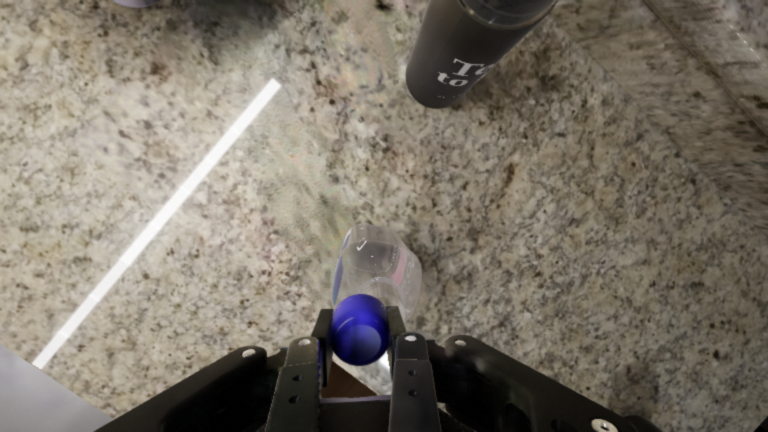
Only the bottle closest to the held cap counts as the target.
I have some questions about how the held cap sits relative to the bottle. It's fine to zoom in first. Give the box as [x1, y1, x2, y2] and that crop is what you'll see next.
[280, 260, 450, 430]
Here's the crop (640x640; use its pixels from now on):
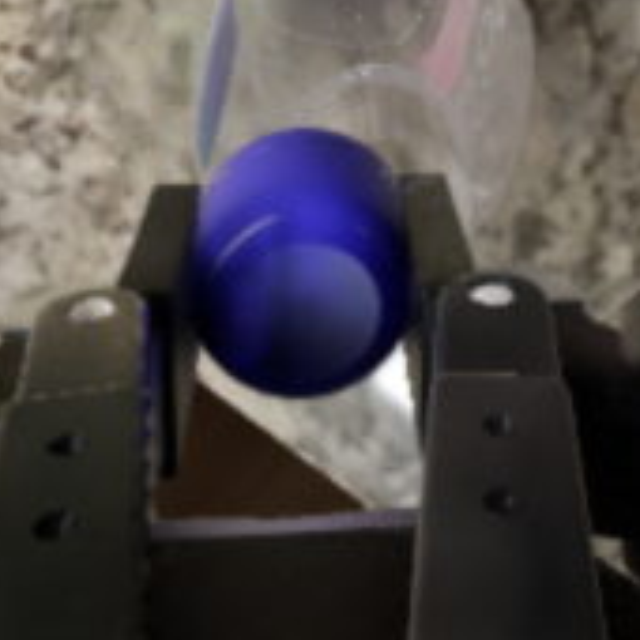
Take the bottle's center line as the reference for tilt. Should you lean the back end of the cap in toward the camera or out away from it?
toward
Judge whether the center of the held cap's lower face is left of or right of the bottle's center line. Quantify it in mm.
Left, 12.7 mm
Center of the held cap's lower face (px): [303, 225]
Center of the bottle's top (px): [388, 210]
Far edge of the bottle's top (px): [394, 291]
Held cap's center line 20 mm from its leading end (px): [302, 309]
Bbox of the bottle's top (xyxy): [306, 128, 471, 291]
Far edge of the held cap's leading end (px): [311, 320]
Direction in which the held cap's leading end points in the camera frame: [-0.08, -0.18, 0.98]
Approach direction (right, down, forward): [-0.07, -0.09, 0.99]
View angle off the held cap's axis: 30°
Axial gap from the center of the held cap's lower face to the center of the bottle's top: 4.9 mm
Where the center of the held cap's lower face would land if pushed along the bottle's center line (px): [303, 210]
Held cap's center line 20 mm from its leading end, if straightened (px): [302, 296]
